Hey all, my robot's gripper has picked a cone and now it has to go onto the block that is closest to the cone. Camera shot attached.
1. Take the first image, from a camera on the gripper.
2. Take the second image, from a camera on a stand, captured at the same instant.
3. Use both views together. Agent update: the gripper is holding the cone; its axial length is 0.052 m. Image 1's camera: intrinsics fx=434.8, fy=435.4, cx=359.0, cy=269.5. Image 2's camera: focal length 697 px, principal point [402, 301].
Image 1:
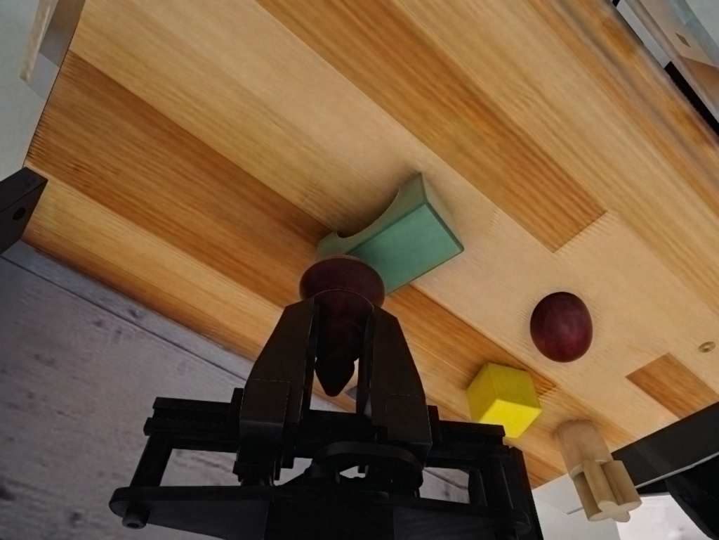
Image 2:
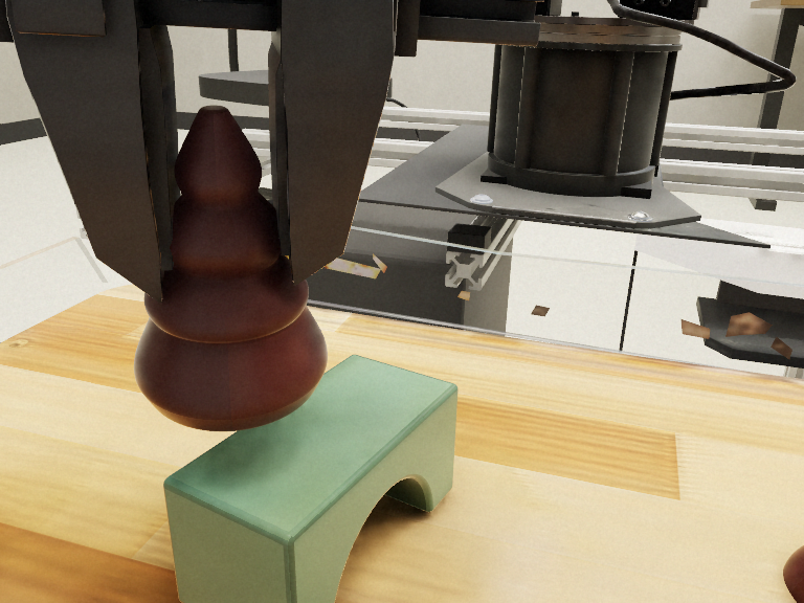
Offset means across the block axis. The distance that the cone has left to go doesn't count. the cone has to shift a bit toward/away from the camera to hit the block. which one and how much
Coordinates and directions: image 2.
away, 3.2 mm
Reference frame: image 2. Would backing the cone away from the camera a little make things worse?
No
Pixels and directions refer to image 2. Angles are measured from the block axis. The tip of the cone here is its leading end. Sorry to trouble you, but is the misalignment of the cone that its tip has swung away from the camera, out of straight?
Yes
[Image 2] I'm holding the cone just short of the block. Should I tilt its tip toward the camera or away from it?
Toward the camera.
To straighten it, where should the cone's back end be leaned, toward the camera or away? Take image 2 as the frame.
It should be leaned away from the camera.
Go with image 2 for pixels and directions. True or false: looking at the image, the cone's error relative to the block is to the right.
False
